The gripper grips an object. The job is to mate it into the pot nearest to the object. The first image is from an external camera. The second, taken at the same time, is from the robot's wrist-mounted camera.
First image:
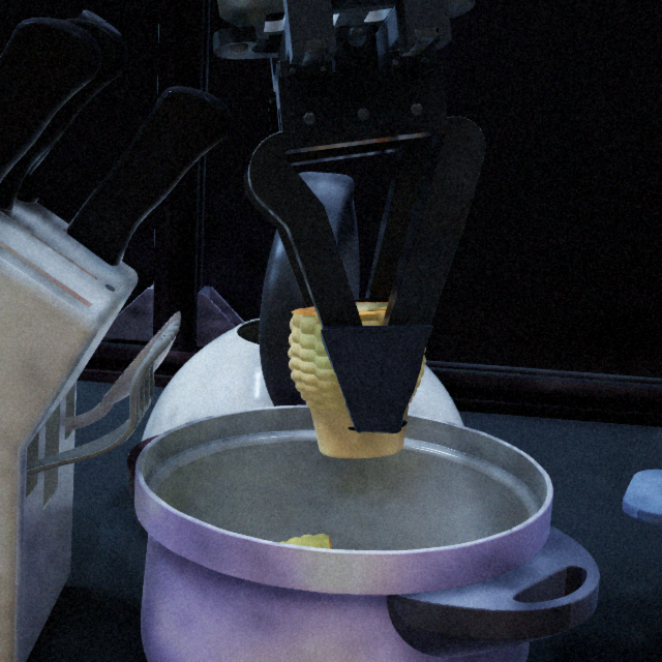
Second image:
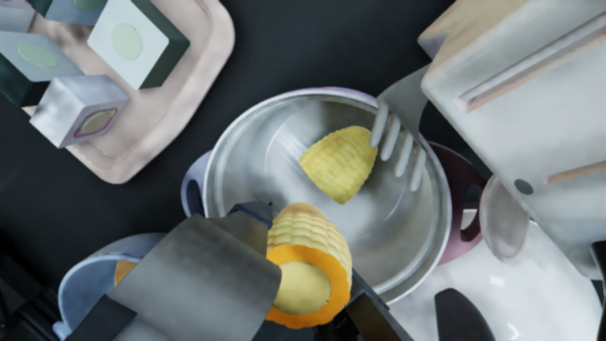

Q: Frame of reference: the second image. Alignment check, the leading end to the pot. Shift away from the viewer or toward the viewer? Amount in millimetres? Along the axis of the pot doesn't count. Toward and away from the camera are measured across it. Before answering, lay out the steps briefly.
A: The second image: leading end at (301, 224), pot at (317, 216)
The first image: leading end at (361, 450), pot at (344, 471)
Let g be the gap along the axis, d the offset away from the second image's camera, and s the offset to the right in the second image
s ≈ -5.5 mm
In the second image it looks 5.1 mm out along the axis: 0.51 g + 0.86 d + 0.03 s = 5.1
In the first image it looks 5.9 mm out along the axis: 0.94 g + 0.17 d + 0.28 s = 5.9
Solving: g = 7.6 mm, d = 1.6 mm
Answer: Toward, 1.6 mm
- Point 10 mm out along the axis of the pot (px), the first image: (346, 436)
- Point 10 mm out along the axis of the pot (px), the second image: (314, 228)
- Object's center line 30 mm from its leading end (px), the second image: (298, 271)
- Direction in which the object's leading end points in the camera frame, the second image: [0.03, -0.37, 0.93]
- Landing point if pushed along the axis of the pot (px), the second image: (304, 216)
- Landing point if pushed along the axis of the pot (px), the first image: (360, 477)
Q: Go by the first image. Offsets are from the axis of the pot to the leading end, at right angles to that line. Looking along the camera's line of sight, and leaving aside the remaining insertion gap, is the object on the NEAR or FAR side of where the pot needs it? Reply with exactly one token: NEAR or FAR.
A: NEAR
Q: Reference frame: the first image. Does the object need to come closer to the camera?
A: No.
